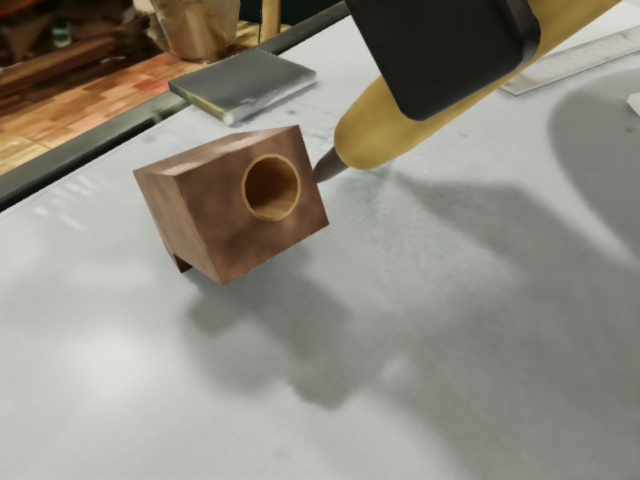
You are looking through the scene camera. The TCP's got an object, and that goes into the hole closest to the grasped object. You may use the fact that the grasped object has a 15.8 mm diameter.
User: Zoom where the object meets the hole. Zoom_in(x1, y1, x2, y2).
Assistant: zoom_in(250, 90, 470, 310)
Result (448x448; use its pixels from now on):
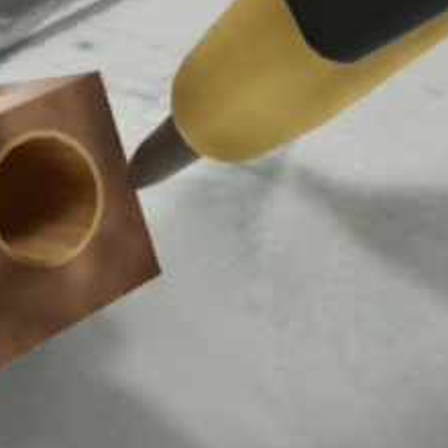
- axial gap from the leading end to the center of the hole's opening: 10 mm
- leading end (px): (134, 177)
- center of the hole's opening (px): (45, 199)
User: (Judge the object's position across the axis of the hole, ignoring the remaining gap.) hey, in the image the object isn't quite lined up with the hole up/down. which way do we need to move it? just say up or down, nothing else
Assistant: down
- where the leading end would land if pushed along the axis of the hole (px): (95, 175)
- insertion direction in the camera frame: [-0.58, -0.16, 0.80]
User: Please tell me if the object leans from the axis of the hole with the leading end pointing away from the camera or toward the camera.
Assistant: away
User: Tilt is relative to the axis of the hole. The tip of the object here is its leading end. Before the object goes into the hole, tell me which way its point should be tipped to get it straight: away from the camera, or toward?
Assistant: Toward
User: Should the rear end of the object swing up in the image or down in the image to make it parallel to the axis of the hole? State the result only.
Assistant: down
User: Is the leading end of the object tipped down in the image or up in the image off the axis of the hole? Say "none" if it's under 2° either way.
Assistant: down
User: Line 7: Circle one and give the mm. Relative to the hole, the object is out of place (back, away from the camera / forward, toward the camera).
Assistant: Back, away from the camera, 8 mm
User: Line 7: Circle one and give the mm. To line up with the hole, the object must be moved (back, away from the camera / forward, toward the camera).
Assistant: Forward, toward the camera, 8 mm
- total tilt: 25.1°
